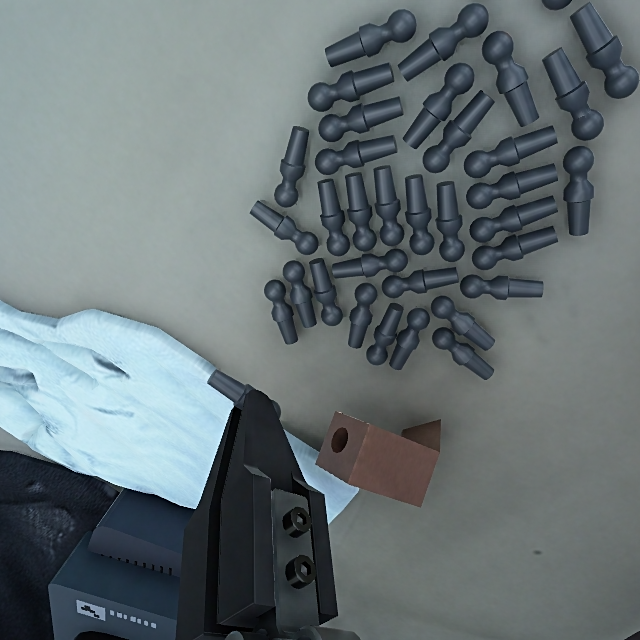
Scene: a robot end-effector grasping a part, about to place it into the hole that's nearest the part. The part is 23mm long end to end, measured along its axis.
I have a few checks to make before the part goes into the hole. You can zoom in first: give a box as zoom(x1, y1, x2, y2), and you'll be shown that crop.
zoom(170, 260, 420, 510)
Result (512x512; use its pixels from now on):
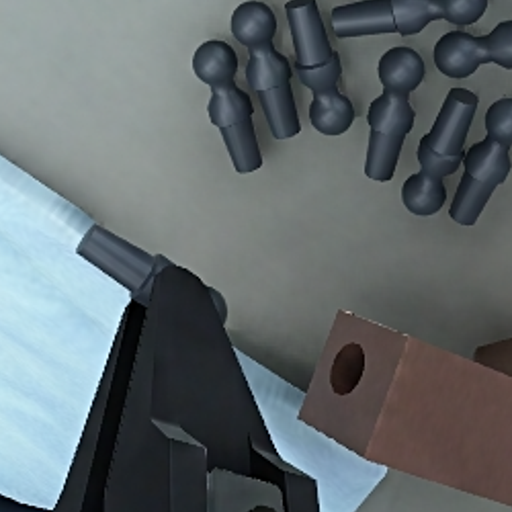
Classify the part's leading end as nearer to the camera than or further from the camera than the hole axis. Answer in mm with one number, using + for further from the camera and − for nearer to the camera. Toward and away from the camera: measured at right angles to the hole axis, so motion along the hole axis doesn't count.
-2.4
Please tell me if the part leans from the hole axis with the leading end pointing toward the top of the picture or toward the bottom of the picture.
down
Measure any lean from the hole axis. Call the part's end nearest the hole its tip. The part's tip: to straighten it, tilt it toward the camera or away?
Away, by 10°.
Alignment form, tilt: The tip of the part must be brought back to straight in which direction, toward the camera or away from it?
The tip must be brought back 10° away from the camera.
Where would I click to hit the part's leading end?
x=222, y=324
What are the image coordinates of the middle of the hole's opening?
x=347, y=368
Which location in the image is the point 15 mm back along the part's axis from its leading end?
x=134, y=269
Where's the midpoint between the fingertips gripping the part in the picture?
x=166, y=272
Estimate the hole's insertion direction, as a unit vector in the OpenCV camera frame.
[0.78, 0.39, 0.48]
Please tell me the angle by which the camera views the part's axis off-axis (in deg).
71
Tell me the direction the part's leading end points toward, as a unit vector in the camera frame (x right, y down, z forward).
[0.78, 0.56, 0.29]
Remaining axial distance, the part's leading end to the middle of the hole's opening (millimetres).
24.5 mm
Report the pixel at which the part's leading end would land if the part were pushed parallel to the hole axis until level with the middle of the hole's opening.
x=355, y=373
